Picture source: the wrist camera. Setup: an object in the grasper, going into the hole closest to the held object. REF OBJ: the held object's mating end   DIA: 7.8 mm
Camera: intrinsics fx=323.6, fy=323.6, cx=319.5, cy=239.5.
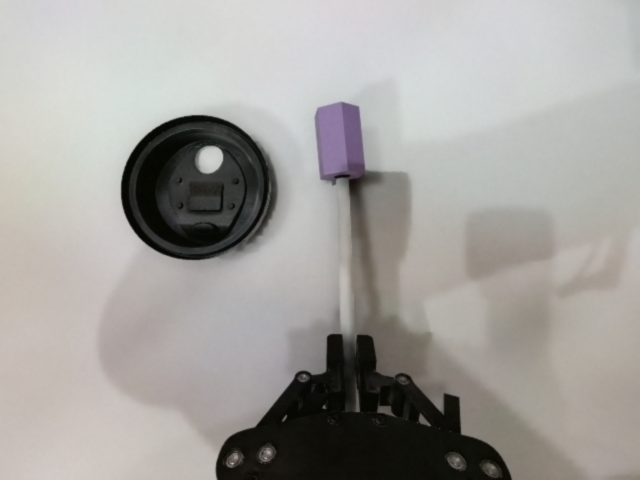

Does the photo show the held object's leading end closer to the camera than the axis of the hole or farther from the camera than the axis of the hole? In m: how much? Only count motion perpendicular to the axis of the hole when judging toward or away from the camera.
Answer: Unclear from this view: probably between 0.0000 m and 0.0130 m farther. A closer look or another angle would help.

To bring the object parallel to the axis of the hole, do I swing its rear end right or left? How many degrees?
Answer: 4° right

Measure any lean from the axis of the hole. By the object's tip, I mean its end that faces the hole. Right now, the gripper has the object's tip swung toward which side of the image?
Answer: Right

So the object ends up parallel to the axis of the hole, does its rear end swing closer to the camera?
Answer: No

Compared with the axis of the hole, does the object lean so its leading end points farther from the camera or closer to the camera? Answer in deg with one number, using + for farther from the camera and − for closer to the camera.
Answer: +16
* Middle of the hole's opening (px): [342, 176]
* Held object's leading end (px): [342, 180]
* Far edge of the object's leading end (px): [342, 183]
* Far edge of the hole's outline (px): [342, 178]
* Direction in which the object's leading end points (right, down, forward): [0.00, -0.96, 0.29]
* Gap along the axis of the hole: 0.0010 m
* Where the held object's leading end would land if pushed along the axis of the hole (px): [342, 178]
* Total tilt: 17°
